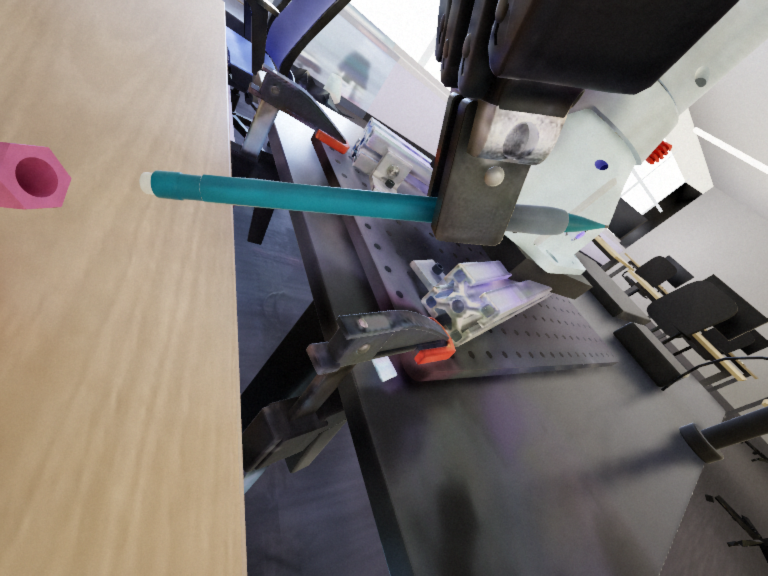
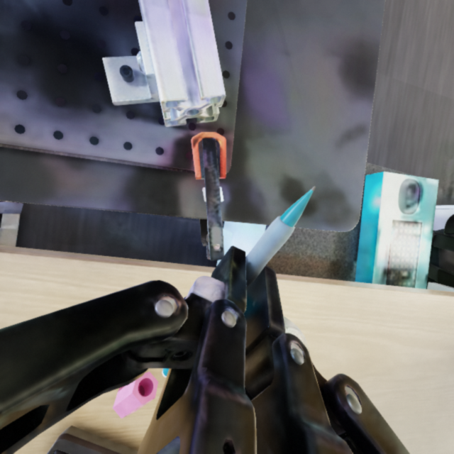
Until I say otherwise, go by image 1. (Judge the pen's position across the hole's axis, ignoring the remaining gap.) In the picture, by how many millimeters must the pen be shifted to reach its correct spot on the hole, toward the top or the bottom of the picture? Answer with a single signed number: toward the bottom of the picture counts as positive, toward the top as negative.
+1.5 mm
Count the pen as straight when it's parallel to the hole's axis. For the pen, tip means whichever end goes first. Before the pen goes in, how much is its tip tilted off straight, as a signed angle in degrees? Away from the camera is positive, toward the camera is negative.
-8°
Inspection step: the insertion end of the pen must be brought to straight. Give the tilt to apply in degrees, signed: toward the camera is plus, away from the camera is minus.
-8°
